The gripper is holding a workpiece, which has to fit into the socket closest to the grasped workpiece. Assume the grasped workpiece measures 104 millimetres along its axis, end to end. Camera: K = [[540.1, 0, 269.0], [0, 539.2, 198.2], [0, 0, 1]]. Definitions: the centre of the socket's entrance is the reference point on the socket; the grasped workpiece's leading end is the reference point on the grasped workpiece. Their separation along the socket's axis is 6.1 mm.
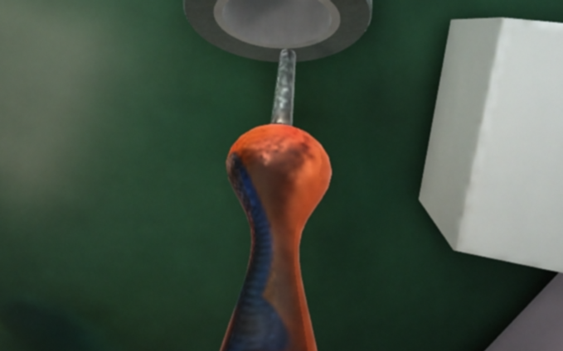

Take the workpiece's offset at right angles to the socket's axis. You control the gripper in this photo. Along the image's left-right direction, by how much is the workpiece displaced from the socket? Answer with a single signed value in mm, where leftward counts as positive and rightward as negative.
-2.6 mm
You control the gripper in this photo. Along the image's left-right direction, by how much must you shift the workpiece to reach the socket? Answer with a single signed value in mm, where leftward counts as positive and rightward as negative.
+2.6 mm
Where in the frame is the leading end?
[288, 51]
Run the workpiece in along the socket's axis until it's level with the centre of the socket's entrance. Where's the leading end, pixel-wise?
[289, 24]
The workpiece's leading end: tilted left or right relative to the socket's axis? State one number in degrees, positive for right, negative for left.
0
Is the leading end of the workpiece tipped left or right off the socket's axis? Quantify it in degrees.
0°
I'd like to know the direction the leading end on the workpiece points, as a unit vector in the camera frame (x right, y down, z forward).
[0.07, -0.98, 0.21]
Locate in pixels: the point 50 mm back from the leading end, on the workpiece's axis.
[271, 303]
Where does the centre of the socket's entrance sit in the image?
[276, 19]
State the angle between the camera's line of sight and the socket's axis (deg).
59°
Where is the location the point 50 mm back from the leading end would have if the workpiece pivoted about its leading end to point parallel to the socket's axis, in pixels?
[273, 303]
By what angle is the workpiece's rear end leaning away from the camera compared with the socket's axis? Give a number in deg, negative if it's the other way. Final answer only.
+1
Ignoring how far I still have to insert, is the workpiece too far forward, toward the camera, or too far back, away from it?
It's too far back.
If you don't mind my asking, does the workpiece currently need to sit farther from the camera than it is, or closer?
closer
